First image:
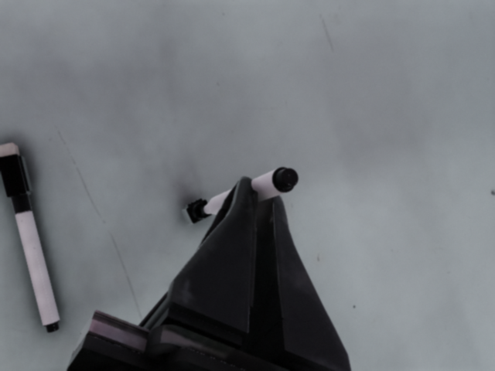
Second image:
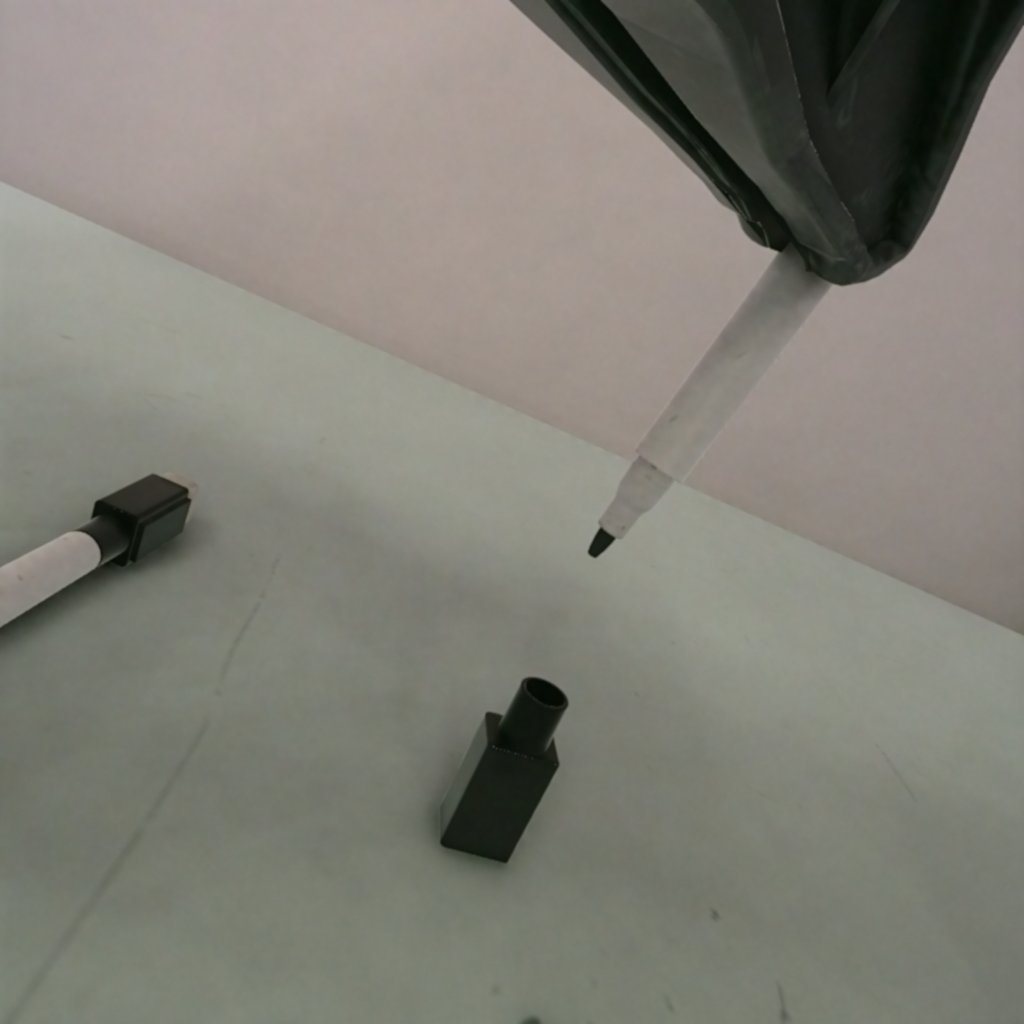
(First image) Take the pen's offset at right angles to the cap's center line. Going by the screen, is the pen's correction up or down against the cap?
The correction is up on the screen.
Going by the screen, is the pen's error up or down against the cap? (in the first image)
The error is down on the screen.
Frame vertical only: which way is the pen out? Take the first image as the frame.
Toward the bottom
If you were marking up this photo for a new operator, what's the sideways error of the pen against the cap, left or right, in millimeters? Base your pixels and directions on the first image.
Left, 3.2 mm
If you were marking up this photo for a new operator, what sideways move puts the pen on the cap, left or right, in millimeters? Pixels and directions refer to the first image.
Right, 3.2 mm
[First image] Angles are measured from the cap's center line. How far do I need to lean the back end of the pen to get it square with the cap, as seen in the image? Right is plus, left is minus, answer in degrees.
-9°
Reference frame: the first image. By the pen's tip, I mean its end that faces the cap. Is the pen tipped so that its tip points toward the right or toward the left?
Its tip points toward the left.
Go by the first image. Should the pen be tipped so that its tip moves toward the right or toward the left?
Its tip should move toward the right.
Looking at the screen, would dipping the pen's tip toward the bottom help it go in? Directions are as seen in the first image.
No
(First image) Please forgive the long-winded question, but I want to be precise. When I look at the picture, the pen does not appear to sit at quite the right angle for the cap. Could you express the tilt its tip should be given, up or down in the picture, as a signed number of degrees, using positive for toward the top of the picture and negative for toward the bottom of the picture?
+4°
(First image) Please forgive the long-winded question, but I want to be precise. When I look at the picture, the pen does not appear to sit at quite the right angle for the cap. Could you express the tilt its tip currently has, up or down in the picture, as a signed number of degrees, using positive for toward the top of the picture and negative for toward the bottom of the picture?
-4°
